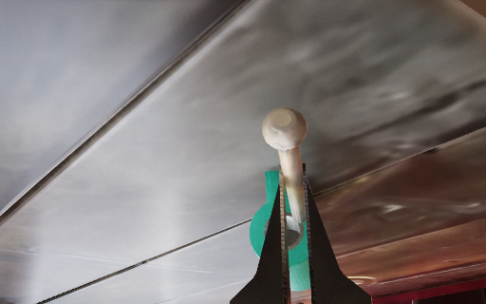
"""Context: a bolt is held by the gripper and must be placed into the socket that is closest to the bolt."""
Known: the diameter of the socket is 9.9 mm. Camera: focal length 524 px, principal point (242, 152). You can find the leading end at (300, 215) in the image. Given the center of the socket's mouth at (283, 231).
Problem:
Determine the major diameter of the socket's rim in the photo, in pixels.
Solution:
33
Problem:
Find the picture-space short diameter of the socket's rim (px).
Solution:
32
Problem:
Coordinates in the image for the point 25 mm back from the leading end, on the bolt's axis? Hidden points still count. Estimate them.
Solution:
(294, 180)
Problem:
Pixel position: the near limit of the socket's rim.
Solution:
(289, 246)
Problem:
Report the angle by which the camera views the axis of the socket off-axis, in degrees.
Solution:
17
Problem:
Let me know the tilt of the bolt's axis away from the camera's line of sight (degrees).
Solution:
21
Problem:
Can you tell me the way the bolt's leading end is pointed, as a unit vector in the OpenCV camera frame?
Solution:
[0.16, 0.47, 0.87]
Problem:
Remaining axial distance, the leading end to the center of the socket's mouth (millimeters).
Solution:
3.8 mm
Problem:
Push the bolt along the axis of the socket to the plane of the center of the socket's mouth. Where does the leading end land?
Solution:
(301, 219)
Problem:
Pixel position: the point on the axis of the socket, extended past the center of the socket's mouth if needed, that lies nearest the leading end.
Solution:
(282, 227)
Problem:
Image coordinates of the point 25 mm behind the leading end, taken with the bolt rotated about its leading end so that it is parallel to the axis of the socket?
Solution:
(291, 185)
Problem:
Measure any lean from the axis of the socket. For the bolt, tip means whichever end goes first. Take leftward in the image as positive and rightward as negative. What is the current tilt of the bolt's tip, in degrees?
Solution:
2°
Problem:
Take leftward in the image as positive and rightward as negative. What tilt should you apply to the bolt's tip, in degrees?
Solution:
-2°
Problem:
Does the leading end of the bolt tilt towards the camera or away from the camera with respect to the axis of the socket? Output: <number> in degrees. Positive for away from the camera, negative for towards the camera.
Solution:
-3
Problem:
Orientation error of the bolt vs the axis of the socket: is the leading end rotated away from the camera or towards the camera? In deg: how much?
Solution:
3° towards
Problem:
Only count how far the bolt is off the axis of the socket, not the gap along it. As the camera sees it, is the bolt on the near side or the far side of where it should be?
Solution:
the far side
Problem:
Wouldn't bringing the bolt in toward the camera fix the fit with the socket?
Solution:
Yes
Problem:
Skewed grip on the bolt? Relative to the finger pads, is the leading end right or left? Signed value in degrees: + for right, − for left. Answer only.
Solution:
2
